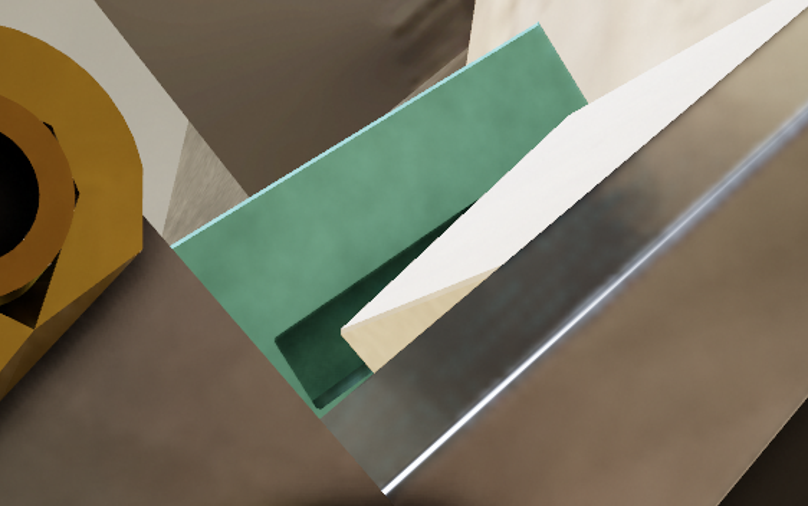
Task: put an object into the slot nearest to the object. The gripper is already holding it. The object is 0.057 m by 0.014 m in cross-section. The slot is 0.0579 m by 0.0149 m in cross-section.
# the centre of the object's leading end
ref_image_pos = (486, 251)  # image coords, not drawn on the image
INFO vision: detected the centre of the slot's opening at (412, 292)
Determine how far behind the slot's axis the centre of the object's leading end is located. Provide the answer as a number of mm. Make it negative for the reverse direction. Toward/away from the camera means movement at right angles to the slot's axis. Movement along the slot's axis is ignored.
-4.2
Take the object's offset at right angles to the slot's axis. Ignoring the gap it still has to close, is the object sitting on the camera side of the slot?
Yes
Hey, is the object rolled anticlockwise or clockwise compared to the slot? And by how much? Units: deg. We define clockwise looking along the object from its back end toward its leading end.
8° anticlockwise
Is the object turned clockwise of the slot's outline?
No.
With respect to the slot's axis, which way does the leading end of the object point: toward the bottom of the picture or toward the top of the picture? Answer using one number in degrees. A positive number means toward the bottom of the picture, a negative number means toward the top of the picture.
0
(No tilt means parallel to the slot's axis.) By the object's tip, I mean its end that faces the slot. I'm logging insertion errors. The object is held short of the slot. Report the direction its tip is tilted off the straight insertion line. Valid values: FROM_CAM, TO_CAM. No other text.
FROM_CAM
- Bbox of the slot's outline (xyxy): [272, 186, 537, 411]
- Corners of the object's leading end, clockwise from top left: (337, 332), (569, 114), (621, 177), (395, 400)
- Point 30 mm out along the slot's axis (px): (500, 255)
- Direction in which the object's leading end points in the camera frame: [-0.34, 0.18, 0.92]
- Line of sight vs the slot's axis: 32°
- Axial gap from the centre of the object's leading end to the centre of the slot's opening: 32.9 mm
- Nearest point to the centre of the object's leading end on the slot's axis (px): (509, 251)
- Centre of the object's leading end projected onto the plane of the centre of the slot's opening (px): (391, 292)
